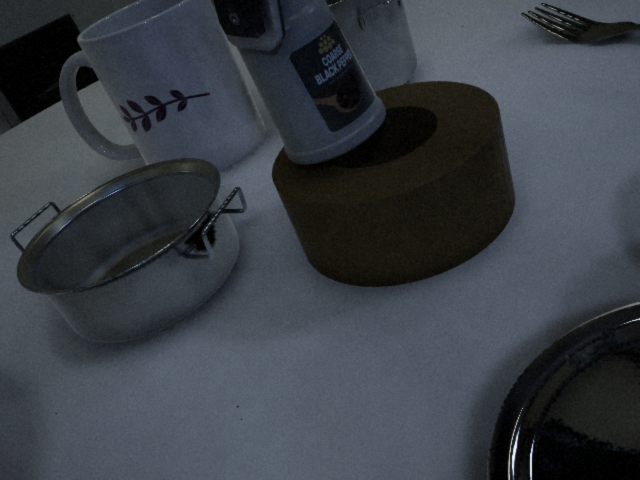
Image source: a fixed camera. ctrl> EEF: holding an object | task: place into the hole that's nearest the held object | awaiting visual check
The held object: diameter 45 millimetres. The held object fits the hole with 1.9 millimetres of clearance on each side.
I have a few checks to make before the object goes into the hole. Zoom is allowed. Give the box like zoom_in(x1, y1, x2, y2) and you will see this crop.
zoom_in(180, 0, 480, 300)
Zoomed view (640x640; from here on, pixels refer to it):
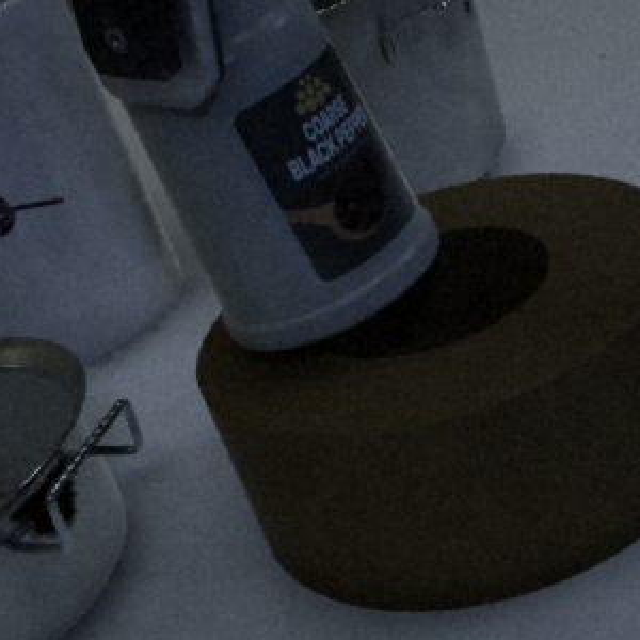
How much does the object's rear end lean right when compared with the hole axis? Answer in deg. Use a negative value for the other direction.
-7
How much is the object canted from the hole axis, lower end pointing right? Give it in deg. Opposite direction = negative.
7
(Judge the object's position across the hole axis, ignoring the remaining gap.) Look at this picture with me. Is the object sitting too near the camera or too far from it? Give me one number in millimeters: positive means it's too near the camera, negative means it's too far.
-4 mm
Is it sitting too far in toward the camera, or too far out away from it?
Too far out away from it
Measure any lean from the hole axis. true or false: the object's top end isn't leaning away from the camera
false
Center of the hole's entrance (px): (426, 289)
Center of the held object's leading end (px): (335, 287)
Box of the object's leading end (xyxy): [234, 224, 441, 354]
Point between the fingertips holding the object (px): (217, 48)
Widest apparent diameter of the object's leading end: 230 px
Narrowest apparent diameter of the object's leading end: 85 px
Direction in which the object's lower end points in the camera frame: [0.43, 0.75, 0.49]
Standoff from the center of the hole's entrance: 5 mm
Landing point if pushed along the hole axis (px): (343, 309)
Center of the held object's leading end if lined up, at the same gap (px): (418, 265)
